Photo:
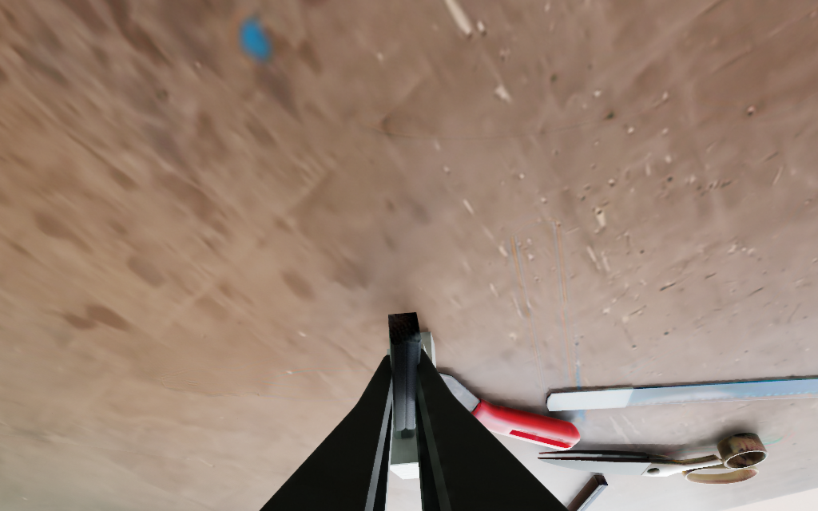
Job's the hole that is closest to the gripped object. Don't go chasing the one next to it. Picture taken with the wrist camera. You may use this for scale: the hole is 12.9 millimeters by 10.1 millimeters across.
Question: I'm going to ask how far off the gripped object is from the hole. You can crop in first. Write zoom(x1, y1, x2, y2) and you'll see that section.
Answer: zoom(310, 350, 450, 490)
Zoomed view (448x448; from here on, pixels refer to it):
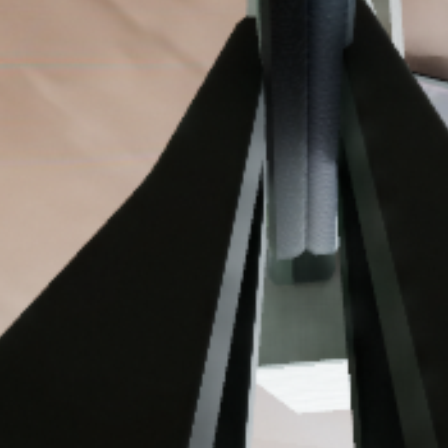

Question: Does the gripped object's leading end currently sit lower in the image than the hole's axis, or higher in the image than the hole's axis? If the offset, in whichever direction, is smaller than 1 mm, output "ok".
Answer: Lower

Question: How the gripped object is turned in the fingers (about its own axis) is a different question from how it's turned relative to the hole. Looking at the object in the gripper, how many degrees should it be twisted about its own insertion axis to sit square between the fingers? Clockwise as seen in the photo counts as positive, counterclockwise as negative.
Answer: 6°

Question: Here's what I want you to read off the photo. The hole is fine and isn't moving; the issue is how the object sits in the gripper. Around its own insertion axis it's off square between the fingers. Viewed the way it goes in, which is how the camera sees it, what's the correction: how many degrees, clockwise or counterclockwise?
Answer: 6 degrees clockwise

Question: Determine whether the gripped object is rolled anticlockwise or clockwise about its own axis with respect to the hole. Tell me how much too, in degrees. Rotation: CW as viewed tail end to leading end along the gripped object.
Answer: 5° anticlockwise

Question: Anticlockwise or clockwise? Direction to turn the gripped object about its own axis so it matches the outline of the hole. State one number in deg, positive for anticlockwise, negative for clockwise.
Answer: -5

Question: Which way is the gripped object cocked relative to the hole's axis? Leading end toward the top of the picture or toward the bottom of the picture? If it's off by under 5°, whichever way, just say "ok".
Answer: Down

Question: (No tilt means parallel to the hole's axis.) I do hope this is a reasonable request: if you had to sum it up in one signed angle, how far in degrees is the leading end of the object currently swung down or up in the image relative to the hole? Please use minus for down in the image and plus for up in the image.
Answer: -7°

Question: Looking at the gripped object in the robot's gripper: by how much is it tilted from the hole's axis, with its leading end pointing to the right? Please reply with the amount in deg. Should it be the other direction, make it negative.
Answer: -12

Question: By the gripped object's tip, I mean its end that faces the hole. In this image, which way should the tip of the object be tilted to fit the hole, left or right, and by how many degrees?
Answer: Right, 12 degrees

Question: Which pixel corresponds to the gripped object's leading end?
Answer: (301, 209)

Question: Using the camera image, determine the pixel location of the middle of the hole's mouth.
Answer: (300, 234)

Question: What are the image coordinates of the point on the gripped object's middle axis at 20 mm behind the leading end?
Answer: (301, 133)

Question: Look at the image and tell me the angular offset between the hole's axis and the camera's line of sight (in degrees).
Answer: 19

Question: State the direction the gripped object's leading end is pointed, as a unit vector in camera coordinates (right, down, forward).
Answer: [-0.02, 0.79, 0.62]

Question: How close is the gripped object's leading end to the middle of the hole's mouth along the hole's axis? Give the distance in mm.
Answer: 20.5 mm

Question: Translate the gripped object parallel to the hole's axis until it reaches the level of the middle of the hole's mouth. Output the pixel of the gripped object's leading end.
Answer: (329, 251)
